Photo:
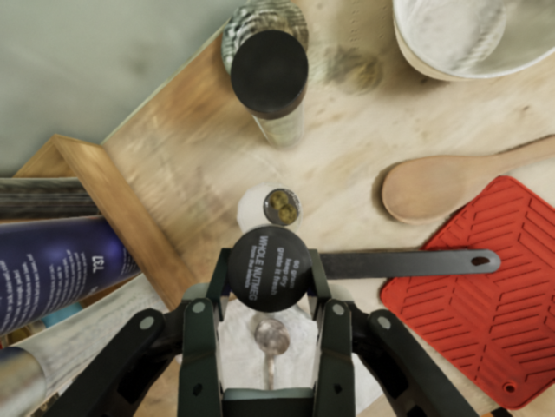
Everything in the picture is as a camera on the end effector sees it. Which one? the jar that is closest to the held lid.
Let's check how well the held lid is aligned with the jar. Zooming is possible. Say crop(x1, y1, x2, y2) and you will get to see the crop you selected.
crop(160, 140, 420, 400)
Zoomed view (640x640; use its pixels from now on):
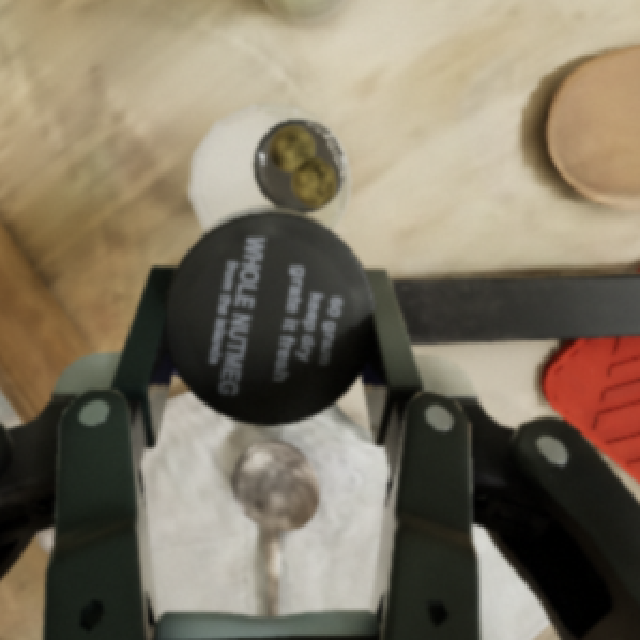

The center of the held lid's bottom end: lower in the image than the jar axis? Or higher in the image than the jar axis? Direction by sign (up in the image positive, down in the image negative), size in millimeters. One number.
-29.9

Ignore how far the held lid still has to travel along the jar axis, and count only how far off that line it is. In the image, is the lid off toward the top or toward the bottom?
Bottom

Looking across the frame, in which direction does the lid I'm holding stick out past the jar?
To the right.

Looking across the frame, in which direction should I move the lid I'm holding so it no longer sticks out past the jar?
To the left.

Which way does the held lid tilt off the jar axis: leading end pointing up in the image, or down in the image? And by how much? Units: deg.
down, 2 degrees

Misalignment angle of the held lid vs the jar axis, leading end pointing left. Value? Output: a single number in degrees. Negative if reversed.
+12

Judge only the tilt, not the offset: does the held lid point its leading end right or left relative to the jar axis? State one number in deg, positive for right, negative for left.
-12
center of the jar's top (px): (265, 185)
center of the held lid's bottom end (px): (269, 303)
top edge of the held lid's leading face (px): (269, 205)
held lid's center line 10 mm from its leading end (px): (270, 315)
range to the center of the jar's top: 13.3 cm

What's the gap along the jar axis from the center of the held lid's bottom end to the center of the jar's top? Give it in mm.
Can't tell exactly from nearly end-on: about 1 to 16 mm. A look from the side would settle it.
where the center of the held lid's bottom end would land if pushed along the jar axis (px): (274, 292)
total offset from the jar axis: 30.0 mm
